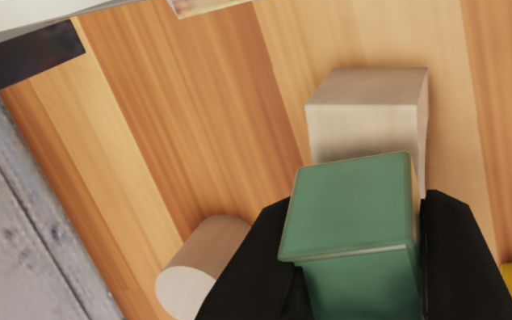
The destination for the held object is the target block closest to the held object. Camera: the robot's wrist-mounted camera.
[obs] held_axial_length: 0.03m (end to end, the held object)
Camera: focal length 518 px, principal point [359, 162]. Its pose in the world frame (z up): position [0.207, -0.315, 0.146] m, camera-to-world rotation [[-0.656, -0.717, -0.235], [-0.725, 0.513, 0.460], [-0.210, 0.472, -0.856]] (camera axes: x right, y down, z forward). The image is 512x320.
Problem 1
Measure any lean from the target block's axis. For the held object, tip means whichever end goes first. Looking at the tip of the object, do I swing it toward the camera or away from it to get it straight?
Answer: Away
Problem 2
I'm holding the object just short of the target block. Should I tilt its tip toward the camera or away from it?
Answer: Away from the camera.
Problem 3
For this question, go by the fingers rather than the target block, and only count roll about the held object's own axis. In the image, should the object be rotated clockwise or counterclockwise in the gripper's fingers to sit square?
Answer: clockwise
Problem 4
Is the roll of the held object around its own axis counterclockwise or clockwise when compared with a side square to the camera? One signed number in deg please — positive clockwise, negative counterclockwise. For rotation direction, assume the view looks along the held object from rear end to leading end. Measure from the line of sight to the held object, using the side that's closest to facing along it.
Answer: -16
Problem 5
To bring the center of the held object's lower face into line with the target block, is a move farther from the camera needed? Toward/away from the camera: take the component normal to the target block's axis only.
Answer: yes
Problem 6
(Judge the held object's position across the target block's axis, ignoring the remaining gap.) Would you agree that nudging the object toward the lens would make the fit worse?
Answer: Yes
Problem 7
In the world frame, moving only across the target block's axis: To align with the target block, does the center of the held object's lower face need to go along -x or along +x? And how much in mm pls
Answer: 6 mm -x
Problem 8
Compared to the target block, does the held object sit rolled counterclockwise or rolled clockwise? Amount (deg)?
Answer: 8° counterclockwise
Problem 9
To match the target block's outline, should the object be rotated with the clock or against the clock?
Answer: with
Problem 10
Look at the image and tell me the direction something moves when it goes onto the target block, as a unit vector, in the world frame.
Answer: [0.00, 0.00, -1.00]
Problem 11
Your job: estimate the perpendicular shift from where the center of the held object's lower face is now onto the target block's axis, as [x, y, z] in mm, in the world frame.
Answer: [-5.5, 6.3, 0.0]
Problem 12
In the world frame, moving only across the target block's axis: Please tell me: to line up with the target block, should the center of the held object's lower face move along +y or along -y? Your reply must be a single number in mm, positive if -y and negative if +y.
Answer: -6
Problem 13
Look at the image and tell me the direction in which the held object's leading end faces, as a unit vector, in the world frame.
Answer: [0.23, 0.00, -0.97]
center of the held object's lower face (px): [365, 199]
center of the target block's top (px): [367, 208]
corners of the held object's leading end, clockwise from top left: [295, 165], [409, 147], [428, 230], [327, 243]
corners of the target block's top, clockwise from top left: [302, 104], [417, 104], [423, 297], [328, 288]
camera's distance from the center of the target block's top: 14.3 cm
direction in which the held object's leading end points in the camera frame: [0.06, -0.62, 0.78]
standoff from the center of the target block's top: 8 mm
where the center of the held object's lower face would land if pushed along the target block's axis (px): [371, 182]
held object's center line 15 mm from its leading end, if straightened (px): [351, 234]
